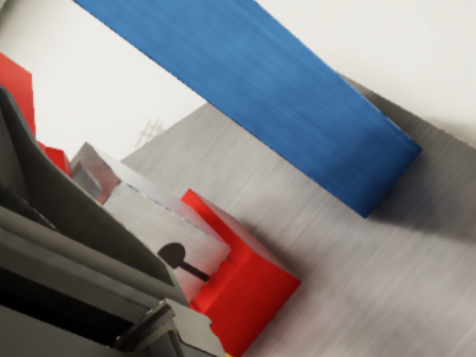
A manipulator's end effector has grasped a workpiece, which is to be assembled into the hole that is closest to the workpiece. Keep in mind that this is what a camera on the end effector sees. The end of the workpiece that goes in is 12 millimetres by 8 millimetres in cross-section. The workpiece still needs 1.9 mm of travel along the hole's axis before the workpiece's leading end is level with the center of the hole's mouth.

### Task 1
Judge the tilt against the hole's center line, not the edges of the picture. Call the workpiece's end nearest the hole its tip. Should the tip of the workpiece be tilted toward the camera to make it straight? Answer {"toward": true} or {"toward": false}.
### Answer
{"toward": false}
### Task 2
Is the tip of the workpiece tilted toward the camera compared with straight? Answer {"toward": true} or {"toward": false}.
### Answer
{"toward": true}
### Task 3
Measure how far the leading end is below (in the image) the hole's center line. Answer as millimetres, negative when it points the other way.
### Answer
-0.5
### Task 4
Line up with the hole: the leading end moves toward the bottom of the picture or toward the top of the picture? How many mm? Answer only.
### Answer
0.5 mm down
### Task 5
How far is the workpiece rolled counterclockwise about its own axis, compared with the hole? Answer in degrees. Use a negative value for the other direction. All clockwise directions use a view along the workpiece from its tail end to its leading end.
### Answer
-20
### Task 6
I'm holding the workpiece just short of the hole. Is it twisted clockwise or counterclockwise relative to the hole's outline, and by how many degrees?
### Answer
Clockwise, 20 degrees.
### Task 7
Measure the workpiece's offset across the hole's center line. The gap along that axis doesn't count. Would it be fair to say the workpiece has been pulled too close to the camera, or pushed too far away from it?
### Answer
pushed
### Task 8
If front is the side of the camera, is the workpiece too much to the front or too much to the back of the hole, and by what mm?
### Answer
Too much to the back, 3.1 mm.
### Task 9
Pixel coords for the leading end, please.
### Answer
[67, 183]
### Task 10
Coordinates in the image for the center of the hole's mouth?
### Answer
[77, 191]
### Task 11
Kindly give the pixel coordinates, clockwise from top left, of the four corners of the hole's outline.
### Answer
[79, 162], [101, 189], [75, 222], [55, 193]
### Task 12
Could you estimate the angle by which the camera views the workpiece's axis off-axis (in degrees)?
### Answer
60
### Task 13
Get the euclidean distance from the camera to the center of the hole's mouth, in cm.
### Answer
20.6 cm
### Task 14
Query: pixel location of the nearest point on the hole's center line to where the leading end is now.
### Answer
[72, 188]
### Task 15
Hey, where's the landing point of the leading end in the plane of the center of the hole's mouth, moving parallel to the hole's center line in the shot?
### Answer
[72, 186]
